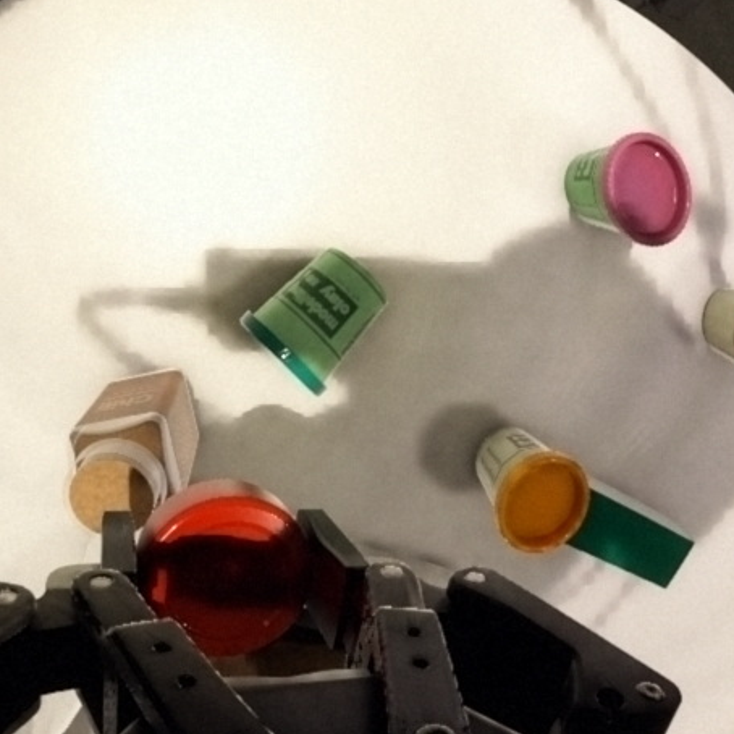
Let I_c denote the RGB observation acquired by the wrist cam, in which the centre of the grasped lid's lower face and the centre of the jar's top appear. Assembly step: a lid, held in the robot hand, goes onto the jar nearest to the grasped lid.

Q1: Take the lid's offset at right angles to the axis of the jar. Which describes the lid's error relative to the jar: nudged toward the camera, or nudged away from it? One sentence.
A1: It's nudged toward the camera.
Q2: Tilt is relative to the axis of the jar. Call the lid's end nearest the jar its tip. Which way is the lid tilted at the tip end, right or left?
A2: Left
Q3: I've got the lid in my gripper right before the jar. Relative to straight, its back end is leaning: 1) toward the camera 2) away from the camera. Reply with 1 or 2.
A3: 1
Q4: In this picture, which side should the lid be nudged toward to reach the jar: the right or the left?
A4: It should be nudged toward the left.
